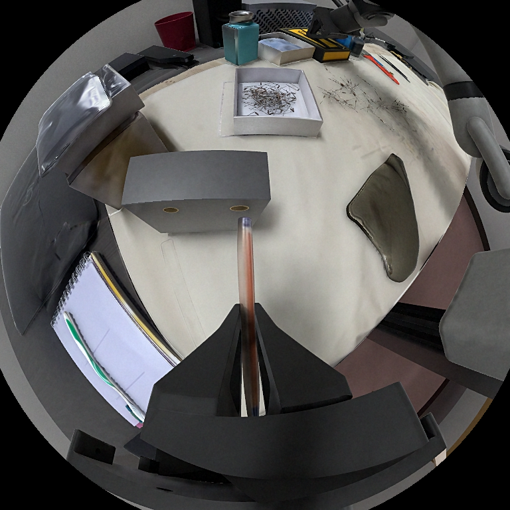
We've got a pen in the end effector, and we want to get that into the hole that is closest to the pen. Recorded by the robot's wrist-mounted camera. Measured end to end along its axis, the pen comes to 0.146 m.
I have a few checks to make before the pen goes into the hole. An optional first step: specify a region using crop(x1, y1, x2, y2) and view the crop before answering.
crop(190, 170, 300, 280)
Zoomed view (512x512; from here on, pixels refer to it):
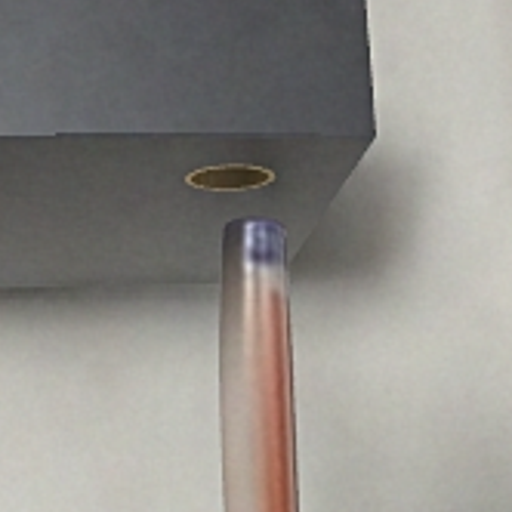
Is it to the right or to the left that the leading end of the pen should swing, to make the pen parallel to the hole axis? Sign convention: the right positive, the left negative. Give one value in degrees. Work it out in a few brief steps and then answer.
Leading end at (253, 229)
30 mm back along its center line: (259, 428)
If it were straight, that would be at (261, 433)
The difference has a component of 1.8 px to the left
At about 7.17 px/mm, that's 1.8 / 7.17 = 0.3 mm
Its rear end leans asin(0.3 / 30) = 1° that way, so its leading end points to the right
Answer: -1
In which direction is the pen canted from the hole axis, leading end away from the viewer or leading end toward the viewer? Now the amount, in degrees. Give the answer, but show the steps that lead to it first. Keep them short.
If it were straight, the pen would be seen about 74° from end-on
It's seen about 64° from end-on
Its rear end leans 74 - 64 = 10° toward the viewer, so its leading end points away from the viewer
Answer: 10° away
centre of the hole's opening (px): (230, 178)
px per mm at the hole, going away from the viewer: 2.2
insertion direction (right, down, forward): [-0.04, -1.00, 0.09]
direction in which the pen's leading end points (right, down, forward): [-0.04, -0.97, 0.26]
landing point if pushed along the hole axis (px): (252, 178)
